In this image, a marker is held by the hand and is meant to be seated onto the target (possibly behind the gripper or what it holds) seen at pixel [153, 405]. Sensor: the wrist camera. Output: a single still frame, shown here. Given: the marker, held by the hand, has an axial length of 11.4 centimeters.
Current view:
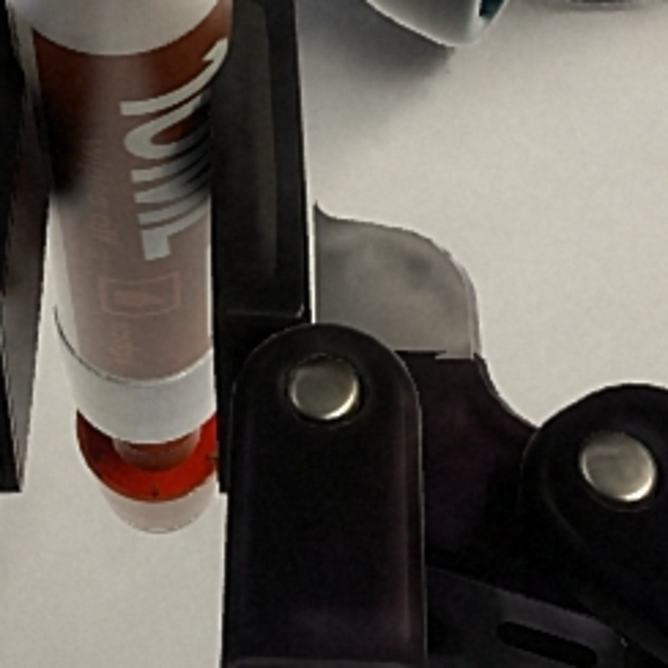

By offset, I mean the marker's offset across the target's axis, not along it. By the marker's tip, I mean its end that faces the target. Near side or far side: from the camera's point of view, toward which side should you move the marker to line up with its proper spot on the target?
Far side

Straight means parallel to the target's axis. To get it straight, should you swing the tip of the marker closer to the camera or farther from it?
farther

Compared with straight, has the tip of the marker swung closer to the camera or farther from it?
closer

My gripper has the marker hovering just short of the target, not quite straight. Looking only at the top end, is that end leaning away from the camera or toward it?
Away from the camera.
